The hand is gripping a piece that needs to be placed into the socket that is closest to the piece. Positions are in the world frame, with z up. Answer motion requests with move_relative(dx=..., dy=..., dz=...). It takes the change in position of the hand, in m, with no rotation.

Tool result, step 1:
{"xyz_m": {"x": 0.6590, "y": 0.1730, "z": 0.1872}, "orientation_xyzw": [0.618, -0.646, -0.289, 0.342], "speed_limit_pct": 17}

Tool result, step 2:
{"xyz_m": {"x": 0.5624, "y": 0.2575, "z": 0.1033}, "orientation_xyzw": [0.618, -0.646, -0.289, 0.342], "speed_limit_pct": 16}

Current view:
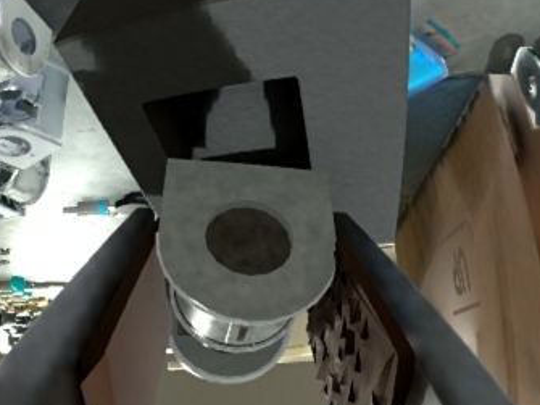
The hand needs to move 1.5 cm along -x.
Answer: move_relative(dx=-0.0150, dy=0.0000, dz=0.0000)
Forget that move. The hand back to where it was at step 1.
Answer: move_relative(dx=0.0966, dy=-0.0845, dz=0.0839)
